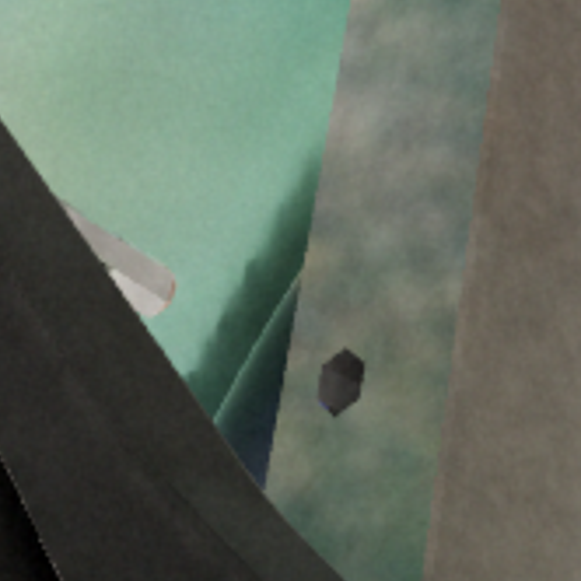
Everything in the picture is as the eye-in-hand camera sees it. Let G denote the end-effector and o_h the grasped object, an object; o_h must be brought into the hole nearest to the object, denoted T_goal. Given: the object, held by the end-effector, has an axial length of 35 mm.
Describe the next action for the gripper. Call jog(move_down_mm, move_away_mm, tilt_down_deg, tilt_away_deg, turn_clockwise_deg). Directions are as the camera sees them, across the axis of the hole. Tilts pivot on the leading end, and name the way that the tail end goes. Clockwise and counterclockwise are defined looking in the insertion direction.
jog(-0.2, -2.4, 4, -7, 0)
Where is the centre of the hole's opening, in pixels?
(340, 381)
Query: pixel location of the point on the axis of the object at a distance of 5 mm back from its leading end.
(105, 258)
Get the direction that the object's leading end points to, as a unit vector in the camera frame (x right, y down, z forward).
[0.81, 0.51, 0.28]
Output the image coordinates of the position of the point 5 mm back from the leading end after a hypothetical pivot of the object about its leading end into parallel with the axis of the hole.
(106, 265)
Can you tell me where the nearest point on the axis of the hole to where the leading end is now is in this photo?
(185, 302)
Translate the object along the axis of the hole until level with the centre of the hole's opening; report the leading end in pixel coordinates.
(318, 374)
